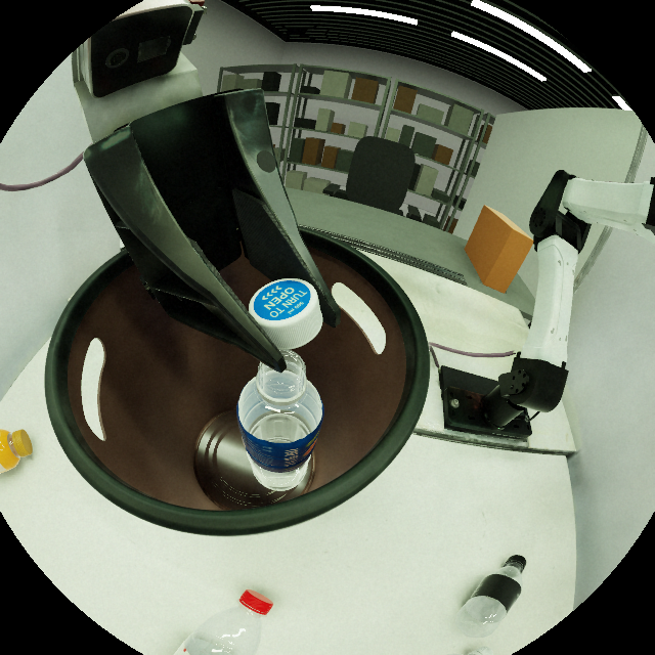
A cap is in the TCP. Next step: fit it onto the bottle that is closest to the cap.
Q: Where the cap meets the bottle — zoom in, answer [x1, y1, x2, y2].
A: [230, 250, 360, 380]
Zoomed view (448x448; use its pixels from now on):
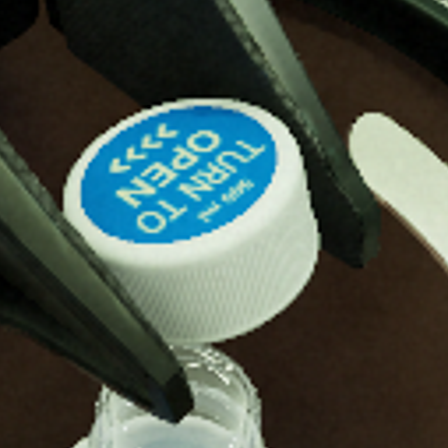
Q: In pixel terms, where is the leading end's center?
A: [202, 252]
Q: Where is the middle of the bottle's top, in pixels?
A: [178, 397]
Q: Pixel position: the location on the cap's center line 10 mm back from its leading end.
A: [185, 198]
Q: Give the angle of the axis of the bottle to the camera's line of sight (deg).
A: 37.2°
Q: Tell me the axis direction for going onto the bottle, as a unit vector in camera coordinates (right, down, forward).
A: [-0.18, 0.71, 0.68]
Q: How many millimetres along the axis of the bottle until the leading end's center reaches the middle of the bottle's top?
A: 32.7 mm
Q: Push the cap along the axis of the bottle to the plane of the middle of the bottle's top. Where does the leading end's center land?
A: [187, 401]
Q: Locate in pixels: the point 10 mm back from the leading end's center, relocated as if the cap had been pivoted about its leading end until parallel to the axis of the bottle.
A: [209, 195]
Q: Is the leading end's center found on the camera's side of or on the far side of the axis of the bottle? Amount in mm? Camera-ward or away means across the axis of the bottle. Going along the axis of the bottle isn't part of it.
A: Camera's side, 0.6 mm
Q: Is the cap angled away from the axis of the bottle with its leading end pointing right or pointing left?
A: Right
